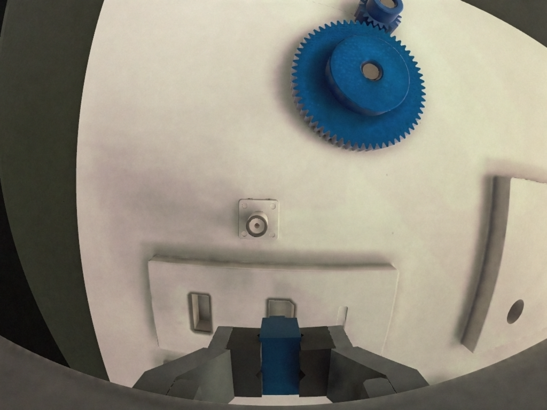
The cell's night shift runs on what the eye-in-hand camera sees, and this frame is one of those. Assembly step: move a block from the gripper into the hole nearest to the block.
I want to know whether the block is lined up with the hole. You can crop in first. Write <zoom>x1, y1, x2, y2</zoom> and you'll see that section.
<zoom>220, 230, 400, 410</zoom>
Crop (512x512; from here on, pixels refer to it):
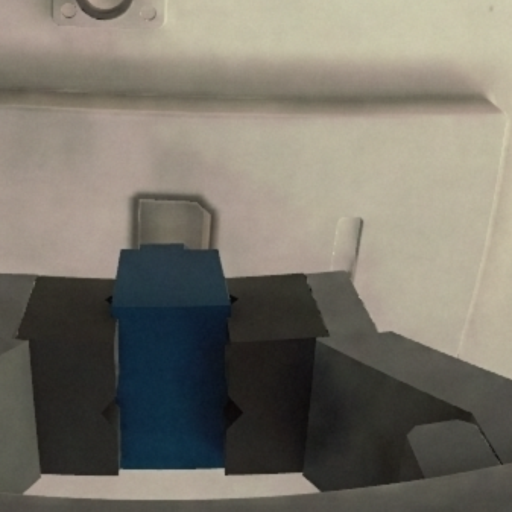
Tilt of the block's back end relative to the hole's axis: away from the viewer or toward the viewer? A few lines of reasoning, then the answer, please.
If it were straight, the block would be seen about 34° from end-on
It's seen about 24° from end-on
Its back end leans 34 - 24 = 10° toward the viewer, so its leading end points away from the viewer
So: Toward
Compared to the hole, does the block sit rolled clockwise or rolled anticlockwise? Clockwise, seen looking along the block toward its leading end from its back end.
Anticlockwise
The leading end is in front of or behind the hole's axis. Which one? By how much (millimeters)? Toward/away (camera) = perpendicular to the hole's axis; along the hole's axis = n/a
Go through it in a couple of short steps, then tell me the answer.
Leading end at [170, 299], hole at [173, 255]
Gap along the axis ≈ 19.4 mm
Pushed straight in, it lands at [168, 231]
Its miss has a component of 23.4 px toward the viewer
Scale that way ≈ 5.31 px/mm
Offset = 23.4 / 5.31 = 4.4 mm
So: In front, 4.4 mm
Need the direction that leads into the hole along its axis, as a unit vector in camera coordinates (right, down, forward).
[0.01, -0.11, 0.99]
